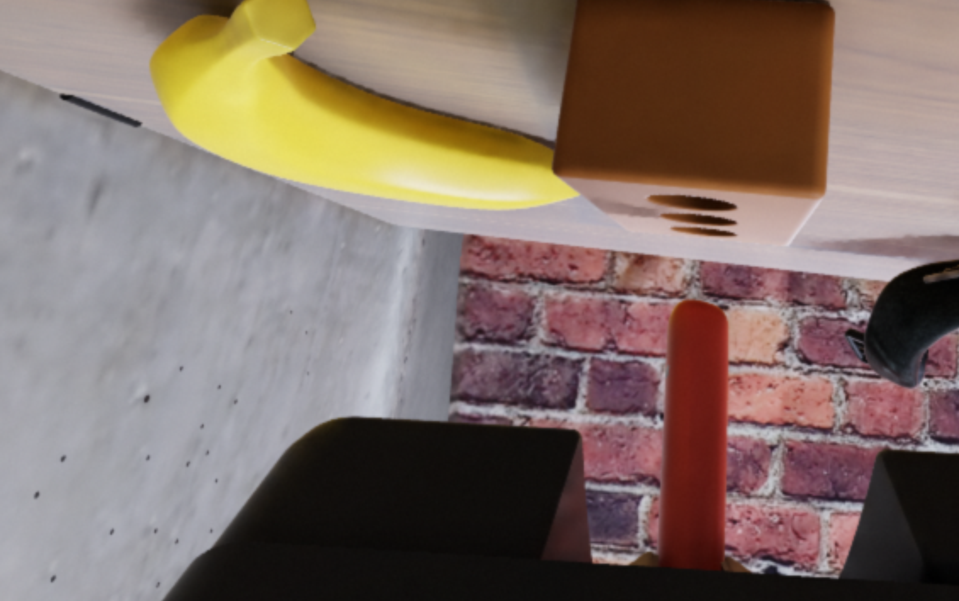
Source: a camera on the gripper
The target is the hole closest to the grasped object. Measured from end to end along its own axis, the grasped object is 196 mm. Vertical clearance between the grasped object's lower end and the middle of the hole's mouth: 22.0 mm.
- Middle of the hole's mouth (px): [698, 219]
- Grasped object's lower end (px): [698, 306]
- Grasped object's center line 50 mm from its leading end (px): [673, 524]
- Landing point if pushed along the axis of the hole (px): [706, 220]
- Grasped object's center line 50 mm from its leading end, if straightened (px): [678, 524]
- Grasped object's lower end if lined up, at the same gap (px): [689, 305]

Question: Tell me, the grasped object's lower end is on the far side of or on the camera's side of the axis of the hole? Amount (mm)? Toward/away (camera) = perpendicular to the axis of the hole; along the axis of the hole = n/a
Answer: Hard to tell from this view: somewhere between 4.0 mm to the camera's side and 10.0 mm to the far side. A closer look or another angle would help.

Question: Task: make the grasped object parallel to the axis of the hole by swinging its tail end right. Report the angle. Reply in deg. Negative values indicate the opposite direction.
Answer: 1

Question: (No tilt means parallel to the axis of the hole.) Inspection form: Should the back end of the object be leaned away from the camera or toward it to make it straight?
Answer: The back end should be leaned 29° away from the camera.

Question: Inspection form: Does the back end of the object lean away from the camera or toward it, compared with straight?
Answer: The back end leans 29° toward the camera.
